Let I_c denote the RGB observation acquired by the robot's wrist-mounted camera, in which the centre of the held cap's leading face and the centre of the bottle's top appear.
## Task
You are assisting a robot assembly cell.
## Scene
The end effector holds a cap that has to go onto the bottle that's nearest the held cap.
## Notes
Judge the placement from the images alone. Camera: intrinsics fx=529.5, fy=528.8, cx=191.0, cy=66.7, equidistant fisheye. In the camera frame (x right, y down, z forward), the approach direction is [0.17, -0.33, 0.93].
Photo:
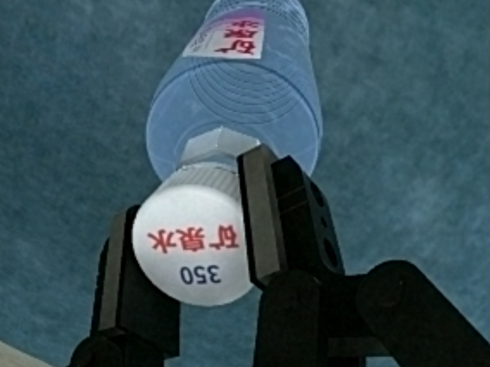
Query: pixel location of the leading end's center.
(214, 221)

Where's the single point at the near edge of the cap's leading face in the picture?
(229, 164)

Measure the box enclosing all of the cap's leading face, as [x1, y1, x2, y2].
[154, 162, 277, 275]

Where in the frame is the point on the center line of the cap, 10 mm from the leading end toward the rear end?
(203, 238)

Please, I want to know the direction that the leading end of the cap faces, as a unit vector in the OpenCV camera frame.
[0.31, -0.15, 0.94]

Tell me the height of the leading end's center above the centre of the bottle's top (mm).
6

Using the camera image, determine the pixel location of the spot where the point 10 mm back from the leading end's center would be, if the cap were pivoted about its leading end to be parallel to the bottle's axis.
(208, 244)

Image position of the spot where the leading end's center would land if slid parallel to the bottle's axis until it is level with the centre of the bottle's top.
(217, 208)

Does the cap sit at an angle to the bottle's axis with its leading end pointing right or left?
Right

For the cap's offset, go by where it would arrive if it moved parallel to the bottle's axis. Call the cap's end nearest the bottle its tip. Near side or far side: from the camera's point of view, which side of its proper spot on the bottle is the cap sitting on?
Far side

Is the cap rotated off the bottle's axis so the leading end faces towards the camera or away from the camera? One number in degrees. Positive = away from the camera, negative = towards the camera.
+9

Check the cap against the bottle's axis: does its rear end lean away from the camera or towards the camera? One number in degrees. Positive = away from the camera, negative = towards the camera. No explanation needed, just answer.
-9
